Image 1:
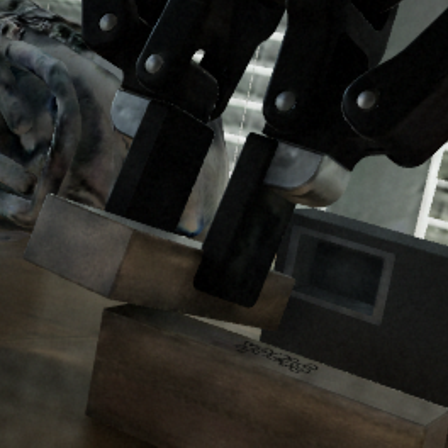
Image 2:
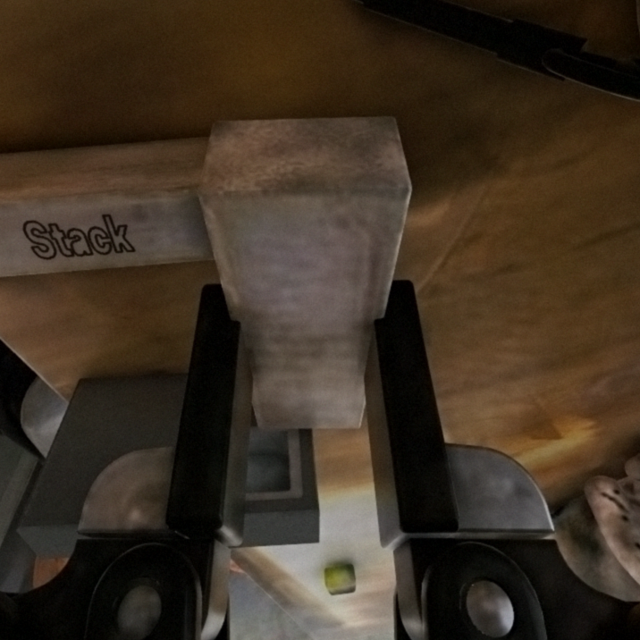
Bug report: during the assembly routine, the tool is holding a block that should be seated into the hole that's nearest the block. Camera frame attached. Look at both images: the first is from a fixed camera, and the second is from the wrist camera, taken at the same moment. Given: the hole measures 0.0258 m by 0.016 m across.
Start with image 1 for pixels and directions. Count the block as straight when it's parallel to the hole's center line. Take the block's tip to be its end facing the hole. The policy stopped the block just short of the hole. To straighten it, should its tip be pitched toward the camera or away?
Its tip should be pitched toward the camera.
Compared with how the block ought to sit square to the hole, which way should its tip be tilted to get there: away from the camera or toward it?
Toward it
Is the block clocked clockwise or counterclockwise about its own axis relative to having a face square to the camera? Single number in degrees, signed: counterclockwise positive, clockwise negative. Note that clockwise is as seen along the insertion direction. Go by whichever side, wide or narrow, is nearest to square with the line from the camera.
-7
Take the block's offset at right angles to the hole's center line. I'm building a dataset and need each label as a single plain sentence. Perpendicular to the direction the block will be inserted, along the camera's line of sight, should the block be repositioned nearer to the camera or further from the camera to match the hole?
It should be repositioned nearer to the camera.
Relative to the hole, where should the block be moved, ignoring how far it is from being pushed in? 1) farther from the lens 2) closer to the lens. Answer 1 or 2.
2
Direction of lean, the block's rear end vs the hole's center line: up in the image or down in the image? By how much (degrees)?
up, 12 deg
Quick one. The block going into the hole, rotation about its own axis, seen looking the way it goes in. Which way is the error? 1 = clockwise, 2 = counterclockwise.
1
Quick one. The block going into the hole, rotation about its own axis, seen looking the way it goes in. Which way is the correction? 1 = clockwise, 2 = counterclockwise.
2
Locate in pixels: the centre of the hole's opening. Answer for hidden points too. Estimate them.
[335, 273]
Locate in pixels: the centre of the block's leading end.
[249, 289]
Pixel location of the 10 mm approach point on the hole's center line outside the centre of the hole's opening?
[317, 277]
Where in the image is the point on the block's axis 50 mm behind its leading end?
[145, 262]
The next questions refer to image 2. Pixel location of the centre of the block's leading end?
[308, 399]
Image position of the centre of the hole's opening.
[237, 461]
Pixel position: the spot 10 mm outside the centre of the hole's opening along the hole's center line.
[233, 438]
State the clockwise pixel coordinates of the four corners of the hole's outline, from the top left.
[190, 436], [288, 430], [290, 490], [181, 497]
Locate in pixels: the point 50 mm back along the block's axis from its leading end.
[306, 276]
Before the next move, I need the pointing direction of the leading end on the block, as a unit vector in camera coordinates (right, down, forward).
[0.04, 0.65, 0.76]
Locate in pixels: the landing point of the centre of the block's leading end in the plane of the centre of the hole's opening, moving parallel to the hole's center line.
[309, 427]
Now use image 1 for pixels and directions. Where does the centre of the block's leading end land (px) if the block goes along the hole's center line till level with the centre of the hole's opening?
[271, 285]
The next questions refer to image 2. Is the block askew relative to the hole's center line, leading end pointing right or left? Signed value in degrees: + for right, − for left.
2
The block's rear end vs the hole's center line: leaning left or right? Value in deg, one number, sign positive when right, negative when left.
-2
